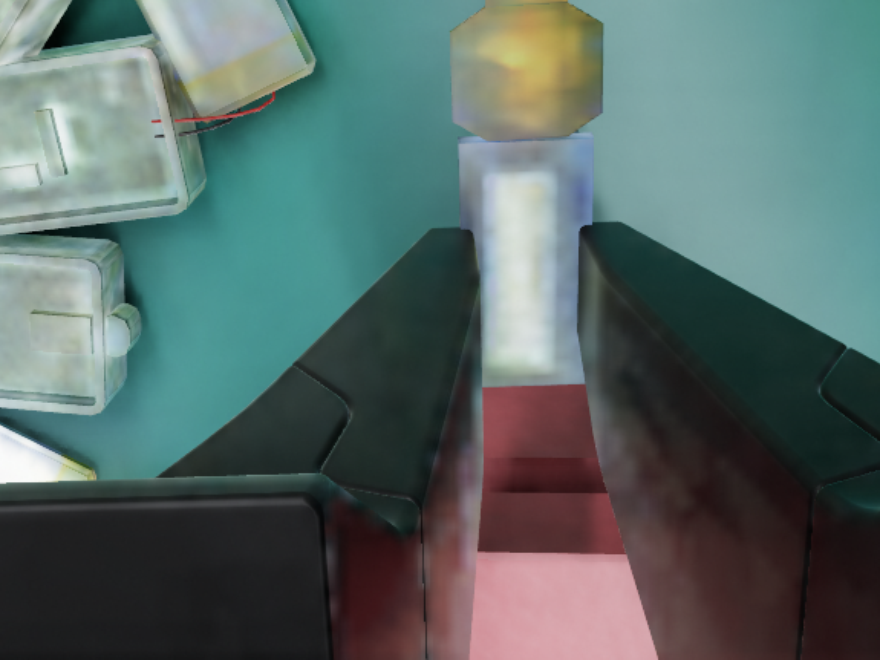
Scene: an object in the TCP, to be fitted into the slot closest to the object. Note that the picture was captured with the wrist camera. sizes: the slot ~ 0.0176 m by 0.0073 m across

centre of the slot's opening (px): (529, 474)
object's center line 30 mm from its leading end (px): (523, 90)
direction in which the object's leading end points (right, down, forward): [0.04, 0.94, 0.35]
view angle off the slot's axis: 60.5 degrees
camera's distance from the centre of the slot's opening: 13.4 cm
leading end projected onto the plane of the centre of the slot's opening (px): (532, 539)
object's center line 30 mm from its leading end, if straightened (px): (512, 74)
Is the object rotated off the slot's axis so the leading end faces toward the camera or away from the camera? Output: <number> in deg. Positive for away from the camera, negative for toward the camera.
+10.2
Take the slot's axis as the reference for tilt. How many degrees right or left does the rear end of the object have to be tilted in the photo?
1.8° left.
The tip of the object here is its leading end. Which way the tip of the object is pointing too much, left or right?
It points too much to the left.
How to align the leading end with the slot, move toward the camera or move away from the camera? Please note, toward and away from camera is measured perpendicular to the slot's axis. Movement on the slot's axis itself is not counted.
away
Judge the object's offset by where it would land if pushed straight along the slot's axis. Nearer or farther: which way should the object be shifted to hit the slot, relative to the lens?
Farther
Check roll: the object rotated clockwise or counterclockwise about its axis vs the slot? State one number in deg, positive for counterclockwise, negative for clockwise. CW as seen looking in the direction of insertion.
+6.7
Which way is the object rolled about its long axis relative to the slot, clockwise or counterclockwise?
counterclockwise
